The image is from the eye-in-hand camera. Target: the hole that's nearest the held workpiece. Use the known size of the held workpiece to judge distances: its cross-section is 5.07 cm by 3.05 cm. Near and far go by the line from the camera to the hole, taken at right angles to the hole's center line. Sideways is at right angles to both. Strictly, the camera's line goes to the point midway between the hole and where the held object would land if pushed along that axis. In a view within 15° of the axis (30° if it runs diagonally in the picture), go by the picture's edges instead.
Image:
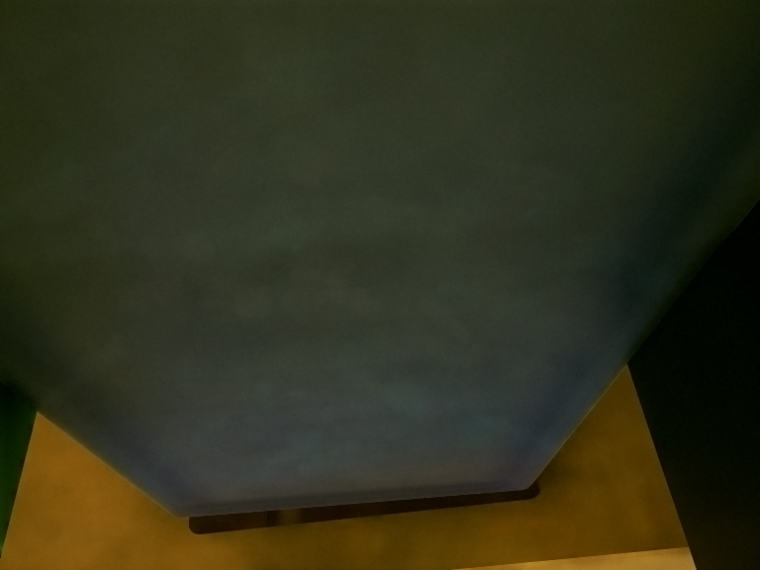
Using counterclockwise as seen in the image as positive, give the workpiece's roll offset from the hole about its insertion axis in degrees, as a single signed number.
2
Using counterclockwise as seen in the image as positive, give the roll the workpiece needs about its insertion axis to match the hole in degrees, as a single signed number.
-2
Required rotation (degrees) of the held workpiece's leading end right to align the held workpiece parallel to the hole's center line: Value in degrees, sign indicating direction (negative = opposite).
5
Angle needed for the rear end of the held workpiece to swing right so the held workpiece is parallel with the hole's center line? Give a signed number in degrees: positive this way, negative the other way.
-5
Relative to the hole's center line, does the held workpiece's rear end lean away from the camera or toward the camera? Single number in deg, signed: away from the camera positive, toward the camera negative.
-16
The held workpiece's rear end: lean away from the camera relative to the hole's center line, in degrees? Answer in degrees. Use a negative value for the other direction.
-16
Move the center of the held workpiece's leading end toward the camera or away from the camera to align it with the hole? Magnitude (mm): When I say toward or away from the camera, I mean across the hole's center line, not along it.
away, 1.8 mm
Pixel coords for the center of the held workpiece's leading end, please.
(346, 400)
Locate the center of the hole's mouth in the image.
(358, 417)
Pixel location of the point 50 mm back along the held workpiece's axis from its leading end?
(326, 239)
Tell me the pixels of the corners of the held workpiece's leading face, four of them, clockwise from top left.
(175, 317), (502, 293), (533, 490), (169, 520)
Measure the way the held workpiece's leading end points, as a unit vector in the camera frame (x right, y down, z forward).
[0.00, 0.42, 0.91]
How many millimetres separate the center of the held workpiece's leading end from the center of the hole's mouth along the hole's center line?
8.9 mm
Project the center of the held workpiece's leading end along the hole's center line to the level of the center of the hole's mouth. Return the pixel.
(359, 428)
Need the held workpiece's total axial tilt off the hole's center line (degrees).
17°
